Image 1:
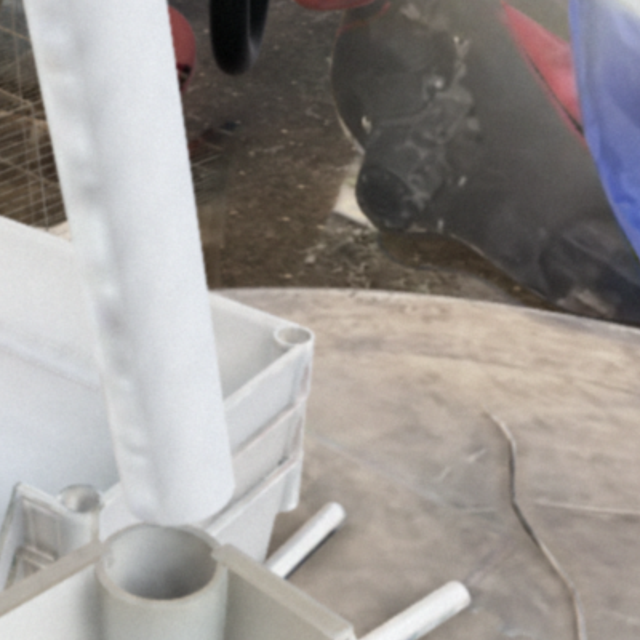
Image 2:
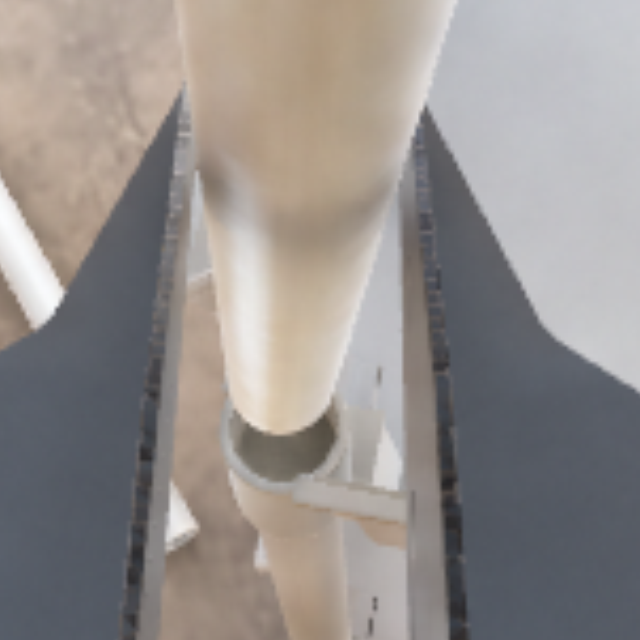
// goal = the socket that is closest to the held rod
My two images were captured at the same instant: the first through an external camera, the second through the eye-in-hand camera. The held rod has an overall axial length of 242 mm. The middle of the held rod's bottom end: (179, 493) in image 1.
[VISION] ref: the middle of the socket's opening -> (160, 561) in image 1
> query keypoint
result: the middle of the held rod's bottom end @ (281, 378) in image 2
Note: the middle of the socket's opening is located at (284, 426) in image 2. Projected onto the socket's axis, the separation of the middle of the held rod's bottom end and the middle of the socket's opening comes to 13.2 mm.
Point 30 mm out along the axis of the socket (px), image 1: (162, 373)
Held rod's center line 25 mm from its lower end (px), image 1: (149, 320)
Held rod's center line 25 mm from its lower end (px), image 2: (283, 351)
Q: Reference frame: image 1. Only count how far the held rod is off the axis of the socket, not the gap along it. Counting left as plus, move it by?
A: 2.3 mm
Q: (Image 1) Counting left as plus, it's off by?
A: -2.3 mm
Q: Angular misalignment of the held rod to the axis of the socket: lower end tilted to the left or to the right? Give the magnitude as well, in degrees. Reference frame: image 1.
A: 8.7° right
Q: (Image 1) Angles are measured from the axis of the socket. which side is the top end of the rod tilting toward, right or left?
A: left
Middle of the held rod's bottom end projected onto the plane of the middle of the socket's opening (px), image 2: (285, 405)
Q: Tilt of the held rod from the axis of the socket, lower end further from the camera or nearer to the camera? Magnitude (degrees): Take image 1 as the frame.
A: 2.1° nearer
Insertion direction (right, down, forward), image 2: [-0.02, 0.50, 0.87]
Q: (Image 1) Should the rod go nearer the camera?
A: No
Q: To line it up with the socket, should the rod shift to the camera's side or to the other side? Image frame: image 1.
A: the other side
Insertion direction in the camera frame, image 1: [0.02, 0.78, 0.62]
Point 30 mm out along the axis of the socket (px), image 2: (273, 364)
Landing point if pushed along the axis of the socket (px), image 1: (178, 571)
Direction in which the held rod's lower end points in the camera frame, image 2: [-0.08, 0.37, 0.93]
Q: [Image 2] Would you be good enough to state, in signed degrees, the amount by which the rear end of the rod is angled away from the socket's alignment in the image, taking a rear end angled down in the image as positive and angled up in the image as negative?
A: +8.3°
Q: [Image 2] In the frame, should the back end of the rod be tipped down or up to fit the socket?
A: up
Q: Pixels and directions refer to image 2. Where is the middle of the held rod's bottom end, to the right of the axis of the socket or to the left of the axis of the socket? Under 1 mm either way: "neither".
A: neither
